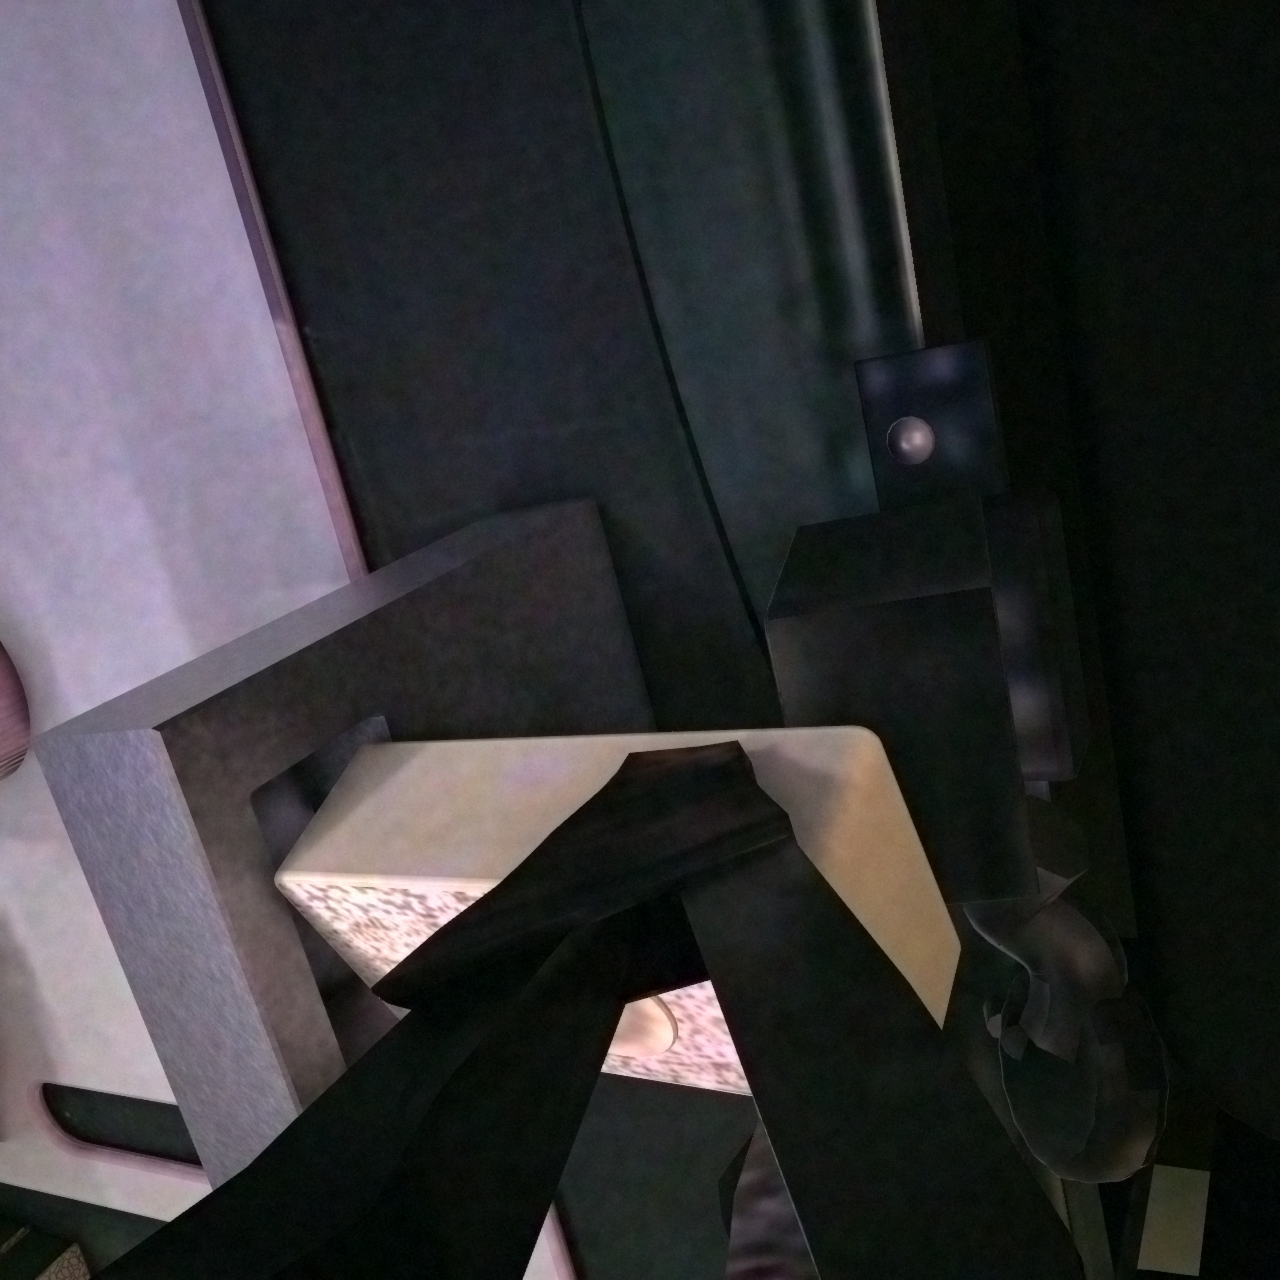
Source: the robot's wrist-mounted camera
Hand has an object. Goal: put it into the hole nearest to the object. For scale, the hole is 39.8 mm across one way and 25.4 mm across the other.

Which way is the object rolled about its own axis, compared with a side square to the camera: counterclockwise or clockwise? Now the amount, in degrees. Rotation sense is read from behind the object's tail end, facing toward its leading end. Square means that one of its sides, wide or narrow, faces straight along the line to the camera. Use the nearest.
Clockwise, 35.2°

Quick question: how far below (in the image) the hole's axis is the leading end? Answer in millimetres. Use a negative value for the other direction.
+0.5

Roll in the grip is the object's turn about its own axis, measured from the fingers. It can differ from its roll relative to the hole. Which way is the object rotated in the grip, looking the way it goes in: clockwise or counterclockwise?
counterclockwise

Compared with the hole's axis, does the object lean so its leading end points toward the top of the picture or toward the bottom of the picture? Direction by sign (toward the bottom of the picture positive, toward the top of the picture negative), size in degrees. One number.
-1.7

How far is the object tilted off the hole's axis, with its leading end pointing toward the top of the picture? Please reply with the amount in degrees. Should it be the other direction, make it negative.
+1.7

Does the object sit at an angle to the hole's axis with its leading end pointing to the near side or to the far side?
Far side

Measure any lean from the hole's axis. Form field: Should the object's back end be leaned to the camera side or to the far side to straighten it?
The back end should be leaned 2.5° to the far side.

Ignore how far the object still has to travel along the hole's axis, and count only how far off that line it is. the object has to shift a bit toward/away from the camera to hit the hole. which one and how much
toward, 2.2 mm

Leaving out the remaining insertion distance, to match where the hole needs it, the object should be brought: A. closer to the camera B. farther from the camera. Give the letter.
A

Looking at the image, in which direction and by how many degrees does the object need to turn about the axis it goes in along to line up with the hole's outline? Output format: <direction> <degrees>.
clockwise 22.9

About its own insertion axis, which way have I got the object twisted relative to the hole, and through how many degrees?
Counterclockwise, through 22.9 degrees.

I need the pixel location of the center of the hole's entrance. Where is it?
[367, 890]

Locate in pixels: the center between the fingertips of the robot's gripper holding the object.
[766, 910]

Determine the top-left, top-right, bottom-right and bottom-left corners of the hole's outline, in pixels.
[247, 794], [381, 708], [467, 970], [353, 1085]

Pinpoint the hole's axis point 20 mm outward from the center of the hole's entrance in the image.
[493, 891]

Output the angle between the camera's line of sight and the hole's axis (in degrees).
47.5°

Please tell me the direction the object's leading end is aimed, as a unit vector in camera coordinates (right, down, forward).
[-0.84, 0.07, 0.54]

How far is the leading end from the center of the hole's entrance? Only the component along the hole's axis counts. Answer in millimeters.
1.5 mm

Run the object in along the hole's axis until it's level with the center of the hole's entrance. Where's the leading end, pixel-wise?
[379, 895]

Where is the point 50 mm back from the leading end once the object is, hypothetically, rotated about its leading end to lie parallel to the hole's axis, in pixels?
[736, 897]
